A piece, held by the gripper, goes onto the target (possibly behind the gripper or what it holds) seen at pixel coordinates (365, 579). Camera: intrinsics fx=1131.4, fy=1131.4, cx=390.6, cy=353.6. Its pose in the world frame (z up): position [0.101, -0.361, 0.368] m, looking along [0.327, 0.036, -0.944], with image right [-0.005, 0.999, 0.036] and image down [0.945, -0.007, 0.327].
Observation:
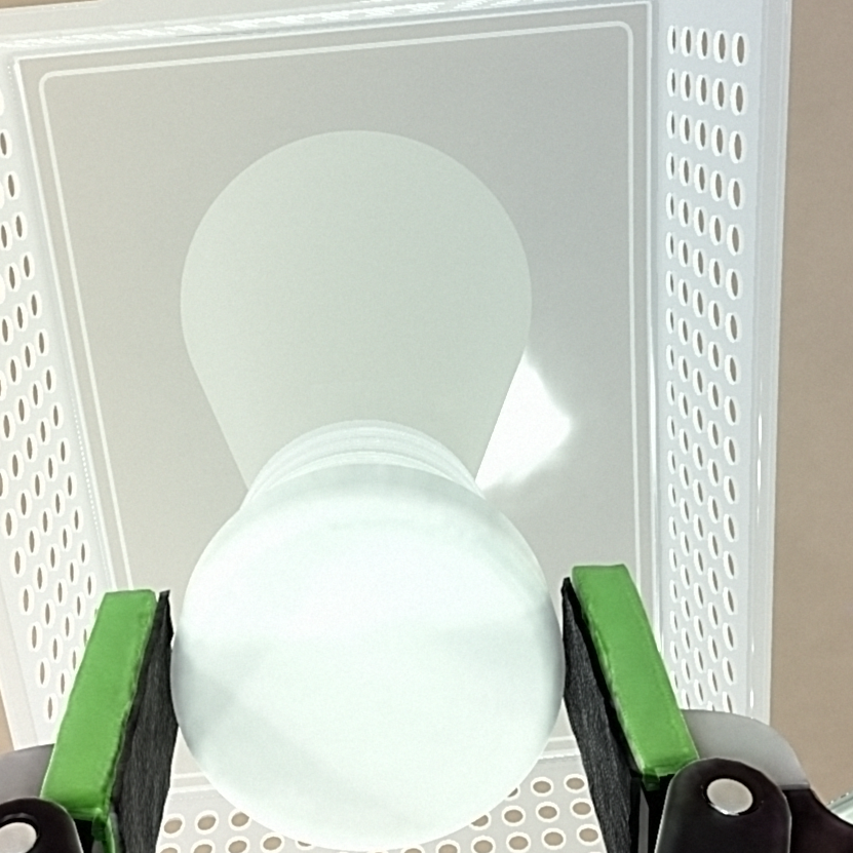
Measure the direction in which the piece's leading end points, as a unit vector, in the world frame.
[0.07, 0.00, -1.00]
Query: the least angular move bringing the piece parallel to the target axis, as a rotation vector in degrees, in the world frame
[0, 4, 0]
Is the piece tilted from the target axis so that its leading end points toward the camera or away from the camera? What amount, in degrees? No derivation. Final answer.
away, 4 degrees
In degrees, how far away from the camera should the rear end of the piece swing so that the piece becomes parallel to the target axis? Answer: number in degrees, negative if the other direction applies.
4
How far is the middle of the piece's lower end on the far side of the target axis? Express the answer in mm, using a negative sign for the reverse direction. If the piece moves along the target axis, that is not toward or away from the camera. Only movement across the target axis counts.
-6.7
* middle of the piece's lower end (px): [367, 634]
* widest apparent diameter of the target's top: 273 px
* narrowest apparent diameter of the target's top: 239 px
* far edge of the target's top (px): [369, 696]
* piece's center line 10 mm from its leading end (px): [369, 671]
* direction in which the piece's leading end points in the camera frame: [-0.04, -0.26, 0.96]
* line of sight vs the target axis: 30 degrees
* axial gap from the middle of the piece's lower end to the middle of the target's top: 26.6 mm
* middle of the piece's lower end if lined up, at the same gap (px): [368, 674]
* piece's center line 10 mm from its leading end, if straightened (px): [369, 675]
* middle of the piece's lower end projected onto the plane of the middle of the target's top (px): [365, 543]
